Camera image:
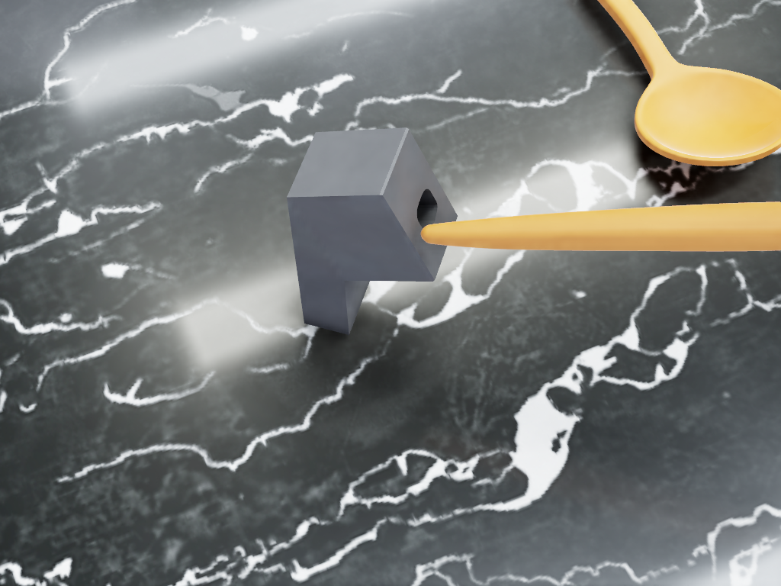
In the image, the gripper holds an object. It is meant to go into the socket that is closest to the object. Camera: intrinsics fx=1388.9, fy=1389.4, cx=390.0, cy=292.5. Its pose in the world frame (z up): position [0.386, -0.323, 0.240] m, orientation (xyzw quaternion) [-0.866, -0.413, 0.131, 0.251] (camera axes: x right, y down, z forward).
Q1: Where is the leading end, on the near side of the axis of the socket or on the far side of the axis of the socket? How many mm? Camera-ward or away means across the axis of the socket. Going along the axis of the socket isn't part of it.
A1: Near side, 7 mm
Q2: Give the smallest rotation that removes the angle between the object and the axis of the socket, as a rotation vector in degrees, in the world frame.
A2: [6, -4, -6]
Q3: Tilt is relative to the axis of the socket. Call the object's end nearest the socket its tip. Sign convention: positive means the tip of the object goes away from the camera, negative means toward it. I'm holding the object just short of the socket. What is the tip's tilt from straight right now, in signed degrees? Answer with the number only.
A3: -9
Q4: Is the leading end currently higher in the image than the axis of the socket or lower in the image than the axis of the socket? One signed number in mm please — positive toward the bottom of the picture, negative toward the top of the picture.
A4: 5
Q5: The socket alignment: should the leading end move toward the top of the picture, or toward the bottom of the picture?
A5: Up
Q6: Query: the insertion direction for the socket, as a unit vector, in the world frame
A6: [-0.77, -0.51, -0.39]
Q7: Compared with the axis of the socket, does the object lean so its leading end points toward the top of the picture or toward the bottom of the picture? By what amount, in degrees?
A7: Down, 1 degree
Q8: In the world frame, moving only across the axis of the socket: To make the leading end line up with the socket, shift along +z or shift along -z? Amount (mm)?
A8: -z, 2 mm
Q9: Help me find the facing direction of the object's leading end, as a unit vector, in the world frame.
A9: [-0.73, -0.62, -0.28]
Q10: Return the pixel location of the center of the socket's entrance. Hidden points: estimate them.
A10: (427, 211)
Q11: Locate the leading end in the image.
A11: (421, 234)
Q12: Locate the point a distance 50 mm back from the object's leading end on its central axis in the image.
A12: (641, 228)
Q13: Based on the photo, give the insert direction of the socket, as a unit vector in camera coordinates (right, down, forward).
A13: [-0.87, -0.01, 0.49]
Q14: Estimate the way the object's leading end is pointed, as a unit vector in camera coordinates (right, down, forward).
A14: [-0.94, 0.01, 0.35]
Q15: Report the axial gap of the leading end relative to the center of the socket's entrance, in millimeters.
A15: 2 mm
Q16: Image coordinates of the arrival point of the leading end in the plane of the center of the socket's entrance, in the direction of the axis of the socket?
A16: (413, 234)
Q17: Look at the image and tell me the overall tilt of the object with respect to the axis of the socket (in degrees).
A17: 9 degrees
